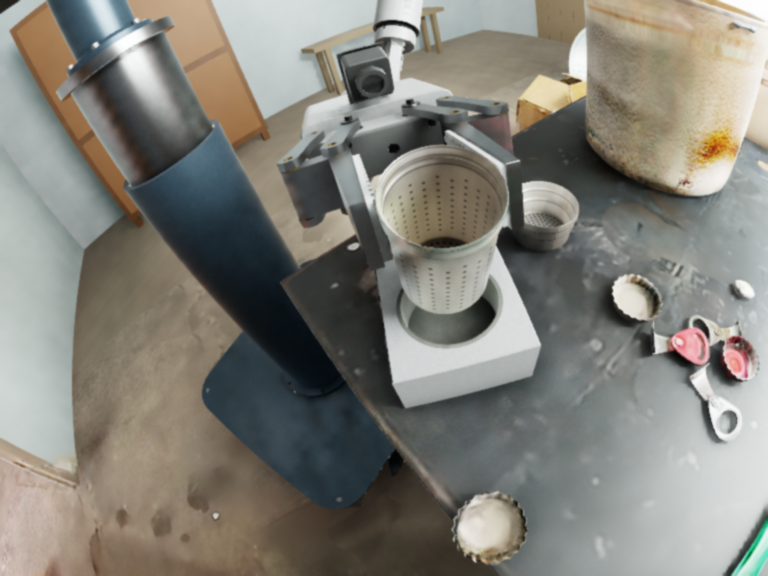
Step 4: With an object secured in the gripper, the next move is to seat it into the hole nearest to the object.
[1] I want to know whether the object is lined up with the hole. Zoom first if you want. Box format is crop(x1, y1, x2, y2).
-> crop(280, 40, 640, 400)
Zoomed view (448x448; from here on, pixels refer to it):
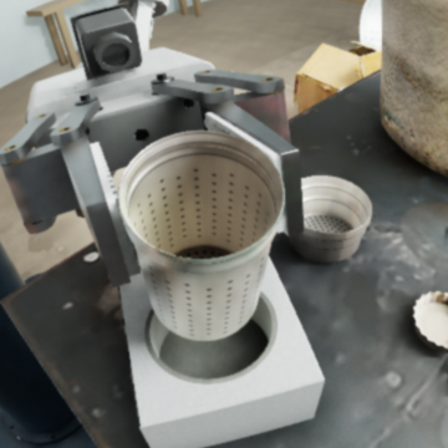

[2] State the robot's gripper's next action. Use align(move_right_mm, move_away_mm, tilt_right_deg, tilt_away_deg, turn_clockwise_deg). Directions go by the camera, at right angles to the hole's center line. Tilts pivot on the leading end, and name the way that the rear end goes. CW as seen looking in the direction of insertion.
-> align(0.4, -7.7, -3, 15, 0)

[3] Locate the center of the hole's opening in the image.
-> (210, 324)

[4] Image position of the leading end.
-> (204, 291)

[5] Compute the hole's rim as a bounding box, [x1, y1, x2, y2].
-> [150, 278, 272, 379]

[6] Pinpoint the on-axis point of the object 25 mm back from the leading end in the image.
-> (203, 252)

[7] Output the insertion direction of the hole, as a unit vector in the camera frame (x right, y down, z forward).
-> [0.23, 0.61, 0.75]

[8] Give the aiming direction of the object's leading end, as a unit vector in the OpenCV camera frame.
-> [0.16, 0.40, 0.90]

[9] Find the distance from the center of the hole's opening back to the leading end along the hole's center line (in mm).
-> 8

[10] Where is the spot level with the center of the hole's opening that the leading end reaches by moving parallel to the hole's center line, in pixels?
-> (206, 307)
